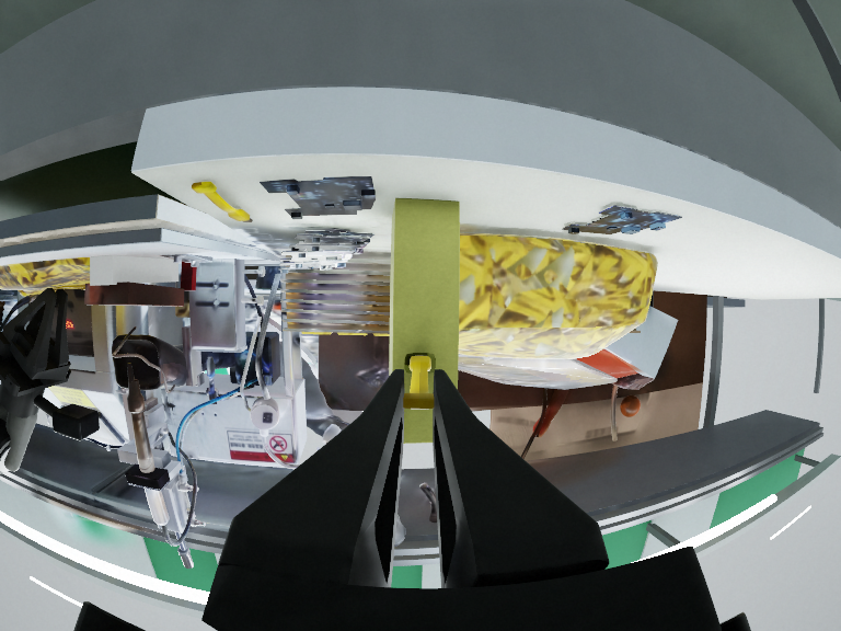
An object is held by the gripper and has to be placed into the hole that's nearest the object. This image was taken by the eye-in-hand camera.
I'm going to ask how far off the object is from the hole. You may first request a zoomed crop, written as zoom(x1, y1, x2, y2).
zoom(390, 300, 500, 410)
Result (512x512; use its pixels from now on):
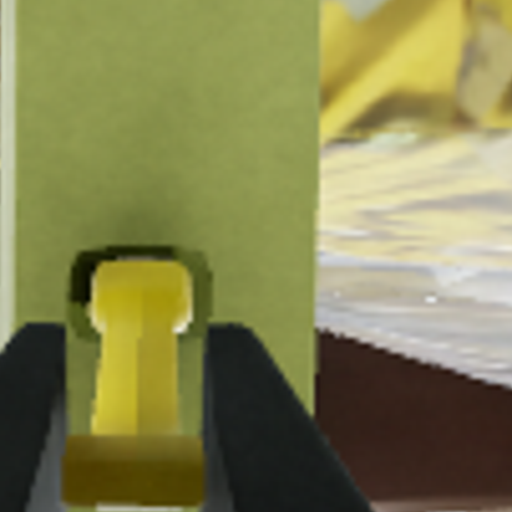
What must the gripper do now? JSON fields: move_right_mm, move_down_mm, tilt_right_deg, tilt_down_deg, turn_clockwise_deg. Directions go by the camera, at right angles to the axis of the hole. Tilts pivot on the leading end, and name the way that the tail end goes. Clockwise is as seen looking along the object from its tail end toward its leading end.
{"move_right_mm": 0.1, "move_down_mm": 3.4, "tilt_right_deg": 7, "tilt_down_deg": -5, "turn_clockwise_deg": 0}
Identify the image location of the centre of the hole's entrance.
(140, 295)
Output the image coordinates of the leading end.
(142, 265)
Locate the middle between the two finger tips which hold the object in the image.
(134, 391)
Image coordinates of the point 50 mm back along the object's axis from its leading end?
(136, 410)
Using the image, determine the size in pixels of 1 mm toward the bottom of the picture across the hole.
9.4
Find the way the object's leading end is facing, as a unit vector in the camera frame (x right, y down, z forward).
[0.01, -0.11, 0.99]
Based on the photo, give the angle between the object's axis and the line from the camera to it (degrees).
12.6 degrees
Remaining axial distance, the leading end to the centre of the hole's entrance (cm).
Can't tell exactly when looking along the axis: roughly 0.00 to 0.60 cm. A look from the side would help.
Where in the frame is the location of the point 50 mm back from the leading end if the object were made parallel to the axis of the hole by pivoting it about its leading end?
(222, 347)
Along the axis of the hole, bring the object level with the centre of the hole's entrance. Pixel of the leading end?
(139, 263)
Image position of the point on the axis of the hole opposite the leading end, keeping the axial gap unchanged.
(143, 298)
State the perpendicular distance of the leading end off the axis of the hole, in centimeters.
0.34 cm
